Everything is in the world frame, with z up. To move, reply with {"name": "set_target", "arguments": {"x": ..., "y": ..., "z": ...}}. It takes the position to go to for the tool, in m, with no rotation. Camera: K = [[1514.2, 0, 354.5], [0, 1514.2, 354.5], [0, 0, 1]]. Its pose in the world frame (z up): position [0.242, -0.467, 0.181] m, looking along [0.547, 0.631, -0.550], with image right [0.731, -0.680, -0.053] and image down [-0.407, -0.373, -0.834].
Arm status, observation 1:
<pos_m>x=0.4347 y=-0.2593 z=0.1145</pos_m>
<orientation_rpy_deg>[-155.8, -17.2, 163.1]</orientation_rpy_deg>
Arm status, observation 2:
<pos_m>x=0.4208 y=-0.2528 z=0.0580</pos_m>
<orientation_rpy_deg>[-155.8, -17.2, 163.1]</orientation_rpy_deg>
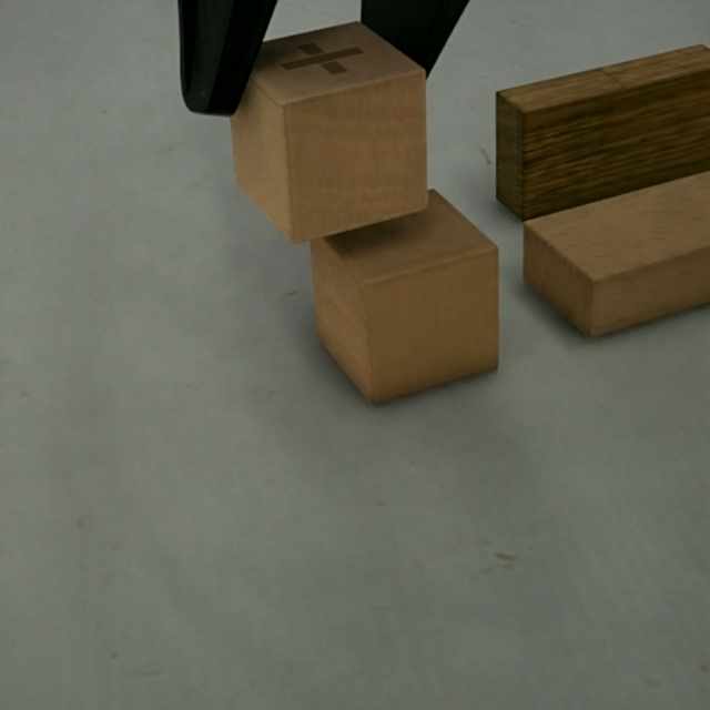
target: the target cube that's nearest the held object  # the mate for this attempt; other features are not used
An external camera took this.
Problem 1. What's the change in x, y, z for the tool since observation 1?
x=-0.0139 y=0.0065 z=-0.0565
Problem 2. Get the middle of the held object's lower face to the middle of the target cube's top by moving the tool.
{"name": "set_target", "arguments": {"x": 0.4312, "y": -0.2623, "z": 0.0493}}
